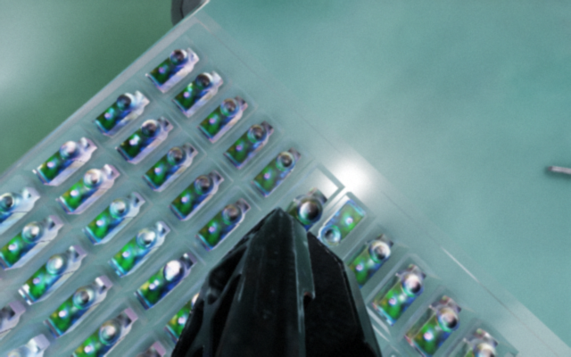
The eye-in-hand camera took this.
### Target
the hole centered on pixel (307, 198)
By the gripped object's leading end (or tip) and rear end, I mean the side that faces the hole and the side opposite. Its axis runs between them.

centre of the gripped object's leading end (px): (293, 217)
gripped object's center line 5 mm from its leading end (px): (296, 220)
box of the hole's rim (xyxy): [268, 160, 345, 238]
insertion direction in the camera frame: [0.01, 0.16, 0.99]
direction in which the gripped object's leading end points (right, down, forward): [-0.26, -0.08, 0.96]
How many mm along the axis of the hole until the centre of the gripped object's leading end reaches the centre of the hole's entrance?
Unclear from nearly end-on: probably 15 to 29 mm. A look from the side would settle it.
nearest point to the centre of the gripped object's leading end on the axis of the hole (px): (312, 194)
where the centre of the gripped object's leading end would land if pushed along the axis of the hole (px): (292, 216)
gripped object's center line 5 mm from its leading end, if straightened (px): (293, 217)
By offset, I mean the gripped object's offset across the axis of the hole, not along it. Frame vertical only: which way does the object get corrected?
Toward the top
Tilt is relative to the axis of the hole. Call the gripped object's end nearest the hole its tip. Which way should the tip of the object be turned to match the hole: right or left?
Right
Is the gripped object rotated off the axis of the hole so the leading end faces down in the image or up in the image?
up
